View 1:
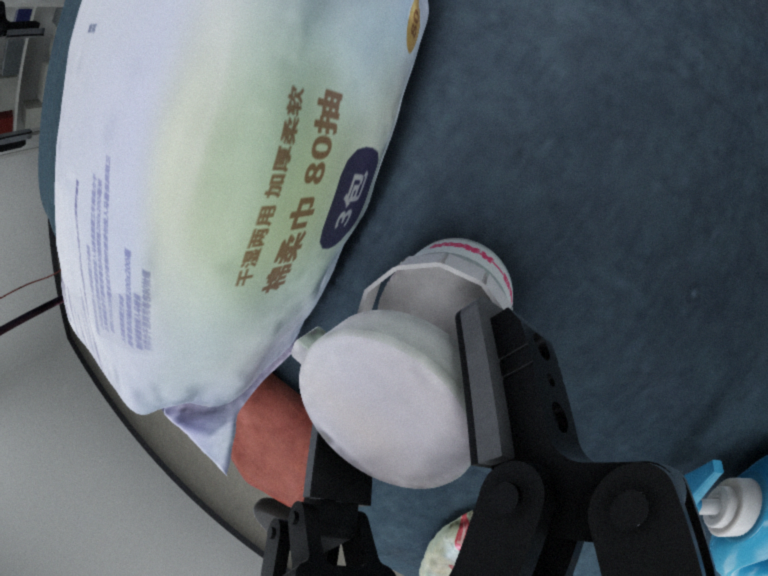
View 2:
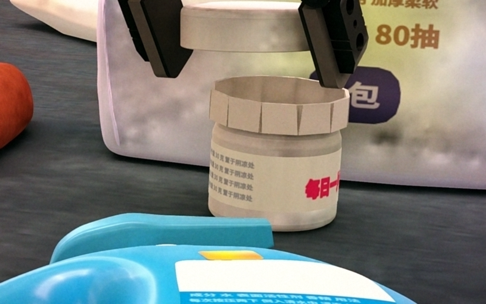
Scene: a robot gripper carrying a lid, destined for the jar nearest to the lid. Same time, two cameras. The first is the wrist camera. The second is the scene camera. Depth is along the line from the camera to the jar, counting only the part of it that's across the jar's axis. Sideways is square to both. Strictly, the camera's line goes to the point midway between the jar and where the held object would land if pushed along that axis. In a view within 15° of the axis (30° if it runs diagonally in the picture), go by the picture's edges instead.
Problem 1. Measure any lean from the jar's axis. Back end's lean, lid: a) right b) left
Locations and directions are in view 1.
b
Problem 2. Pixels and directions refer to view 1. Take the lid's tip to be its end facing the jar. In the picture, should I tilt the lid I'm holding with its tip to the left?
Yes
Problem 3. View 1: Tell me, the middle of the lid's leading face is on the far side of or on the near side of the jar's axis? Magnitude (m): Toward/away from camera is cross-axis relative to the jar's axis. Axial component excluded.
far side, 0.0103 m
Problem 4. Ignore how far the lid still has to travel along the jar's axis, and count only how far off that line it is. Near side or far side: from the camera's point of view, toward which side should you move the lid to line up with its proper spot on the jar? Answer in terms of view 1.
Near side
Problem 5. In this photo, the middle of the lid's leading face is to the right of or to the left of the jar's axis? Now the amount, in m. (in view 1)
0.0000 m
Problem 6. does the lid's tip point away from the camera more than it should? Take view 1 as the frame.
no
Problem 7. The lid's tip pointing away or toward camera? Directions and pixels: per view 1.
toward
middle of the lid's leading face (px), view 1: (400, 393)
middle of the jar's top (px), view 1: (429, 342)
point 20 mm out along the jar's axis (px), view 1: (408, 379)
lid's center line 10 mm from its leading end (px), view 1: (383, 415)
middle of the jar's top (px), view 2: (279, 89)
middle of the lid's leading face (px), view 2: (253, 46)
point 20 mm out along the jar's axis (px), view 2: (283, 34)
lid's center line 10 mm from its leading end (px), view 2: (254, 18)
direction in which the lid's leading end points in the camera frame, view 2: [-0.01, 0.99, 0.14]
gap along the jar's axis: 0.0151 m
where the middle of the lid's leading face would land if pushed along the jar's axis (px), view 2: (251, 87)
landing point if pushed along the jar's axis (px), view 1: (416, 366)
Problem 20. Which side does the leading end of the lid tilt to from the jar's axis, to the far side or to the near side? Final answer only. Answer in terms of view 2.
near side
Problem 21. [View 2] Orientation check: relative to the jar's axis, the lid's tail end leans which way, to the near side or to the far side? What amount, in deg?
far side, 6 degrees
